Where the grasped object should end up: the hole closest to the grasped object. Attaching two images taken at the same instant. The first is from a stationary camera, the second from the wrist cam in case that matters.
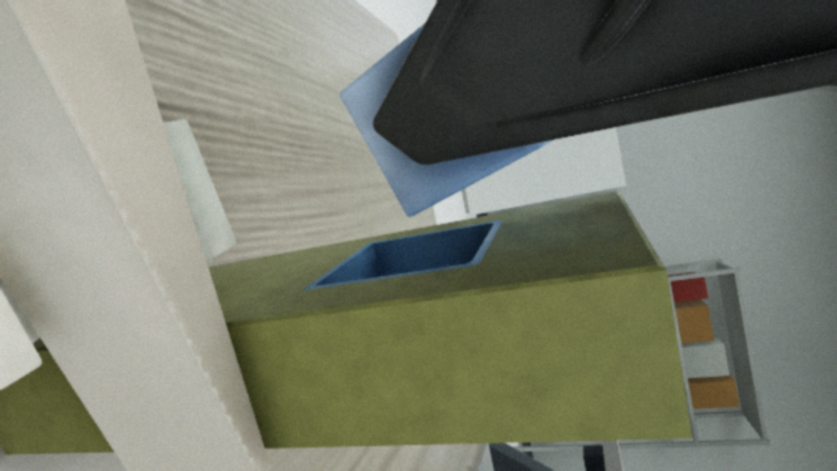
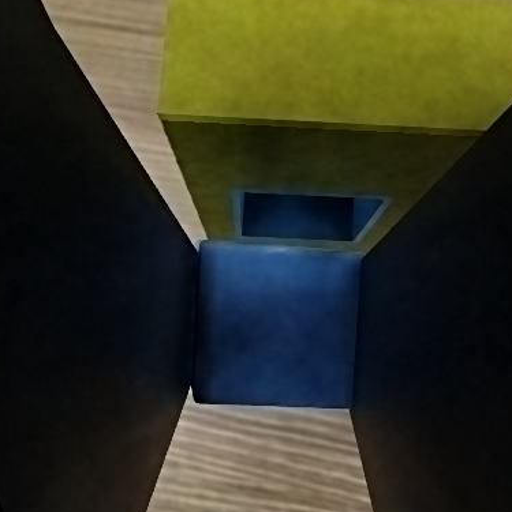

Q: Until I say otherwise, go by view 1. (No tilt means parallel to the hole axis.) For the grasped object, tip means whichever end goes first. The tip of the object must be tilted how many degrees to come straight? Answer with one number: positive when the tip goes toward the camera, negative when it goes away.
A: -6°

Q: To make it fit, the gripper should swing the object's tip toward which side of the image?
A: Left

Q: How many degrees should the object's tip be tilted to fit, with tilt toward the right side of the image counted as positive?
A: -15°

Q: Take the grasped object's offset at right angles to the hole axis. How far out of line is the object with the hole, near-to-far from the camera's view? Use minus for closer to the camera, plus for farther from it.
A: +2 mm

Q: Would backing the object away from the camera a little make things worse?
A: Yes

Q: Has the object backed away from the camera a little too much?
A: Yes

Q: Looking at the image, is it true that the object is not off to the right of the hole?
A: No

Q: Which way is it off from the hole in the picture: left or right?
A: Right

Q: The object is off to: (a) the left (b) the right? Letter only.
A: b
